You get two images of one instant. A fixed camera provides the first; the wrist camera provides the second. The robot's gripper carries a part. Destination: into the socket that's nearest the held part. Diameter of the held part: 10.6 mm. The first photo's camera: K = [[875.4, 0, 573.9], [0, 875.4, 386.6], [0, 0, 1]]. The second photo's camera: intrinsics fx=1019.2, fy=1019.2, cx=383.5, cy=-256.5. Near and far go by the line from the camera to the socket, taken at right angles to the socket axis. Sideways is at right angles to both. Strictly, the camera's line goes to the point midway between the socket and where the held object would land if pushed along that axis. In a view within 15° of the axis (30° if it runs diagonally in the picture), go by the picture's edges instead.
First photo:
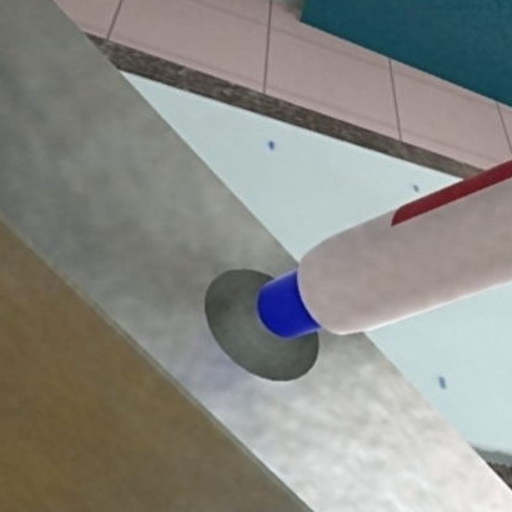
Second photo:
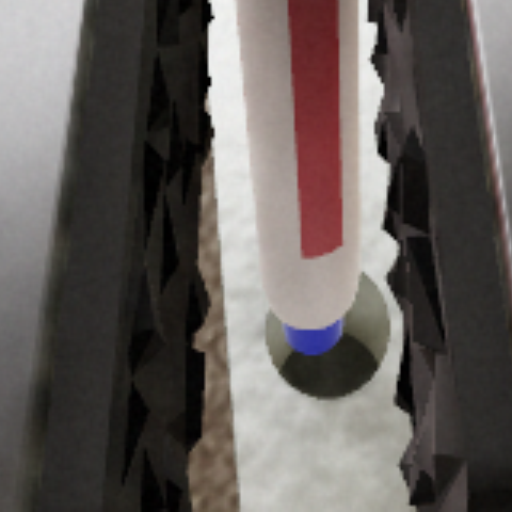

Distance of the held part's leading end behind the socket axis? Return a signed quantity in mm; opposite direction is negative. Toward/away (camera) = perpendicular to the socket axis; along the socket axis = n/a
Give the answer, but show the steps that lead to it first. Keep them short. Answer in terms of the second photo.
The second photo: leading end at (313, 328), socket at (328, 327)
The first photo: leading end at (276, 311), socket at (264, 324)
Let g be the gap along the axis, d the offset away from the second photo's camera, and s the offset to the right in the second photo
s ≈ -1.6 mm
In the second photo it looks 0.0 mm out along the axis: 0.27 g + 0.96 d + 0.02 s = 0.0
In the first photo it looks 1.9 mm out along the axis: 0.7 g - 0.05 d - 0.71 s = 1.9
Solving: g = 1.1 mm, d = -0.3 mm
Final answer: -0.3

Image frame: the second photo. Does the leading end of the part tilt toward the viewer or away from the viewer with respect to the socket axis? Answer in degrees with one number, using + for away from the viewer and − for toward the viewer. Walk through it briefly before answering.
If it were straight, the part would be seen about 16° from end-on
It's seen about 29° from end-on
Its tail end leans 29 - 16 = 13° away from the viewer, so its leading end points toward the viewer
Final answer: -13

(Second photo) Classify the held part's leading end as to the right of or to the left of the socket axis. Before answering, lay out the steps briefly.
Leading end at (313, 328), socket at (328, 327)
Gap along the axis ≈ 1.1 mm
Pushed straight in, it lands at (313, 331)
Its miss has a component of 14.5 px to the left
Scale that way ≈ 8.94 px/mm
Offset = 14.5 / 8.94 = 1.6 mm
Final answer: left

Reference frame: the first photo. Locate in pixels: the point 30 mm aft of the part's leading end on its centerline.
(495, 228)

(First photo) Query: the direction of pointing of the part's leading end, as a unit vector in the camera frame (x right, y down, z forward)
[-0.86, 0.23, 0.46]

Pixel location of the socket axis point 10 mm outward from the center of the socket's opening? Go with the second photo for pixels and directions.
(327, 297)

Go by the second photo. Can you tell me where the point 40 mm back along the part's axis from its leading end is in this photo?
(301, 82)

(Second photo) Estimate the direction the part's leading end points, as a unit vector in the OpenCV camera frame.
[-0.01, 0.86, 0.51]

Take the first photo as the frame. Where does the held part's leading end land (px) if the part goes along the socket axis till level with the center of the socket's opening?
(271, 316)
